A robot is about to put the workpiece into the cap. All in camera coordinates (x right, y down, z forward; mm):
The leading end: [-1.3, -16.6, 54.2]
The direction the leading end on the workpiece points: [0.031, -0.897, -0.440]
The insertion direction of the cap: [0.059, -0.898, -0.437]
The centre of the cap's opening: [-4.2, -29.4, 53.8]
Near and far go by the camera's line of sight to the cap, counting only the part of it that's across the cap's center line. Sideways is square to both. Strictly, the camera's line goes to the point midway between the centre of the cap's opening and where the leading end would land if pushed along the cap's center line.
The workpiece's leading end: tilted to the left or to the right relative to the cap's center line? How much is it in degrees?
1.6 deg left
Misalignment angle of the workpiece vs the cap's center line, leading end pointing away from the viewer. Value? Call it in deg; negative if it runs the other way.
-0.1
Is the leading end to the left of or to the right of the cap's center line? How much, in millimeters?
3 mm right
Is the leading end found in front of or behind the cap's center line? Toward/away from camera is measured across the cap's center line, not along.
in front
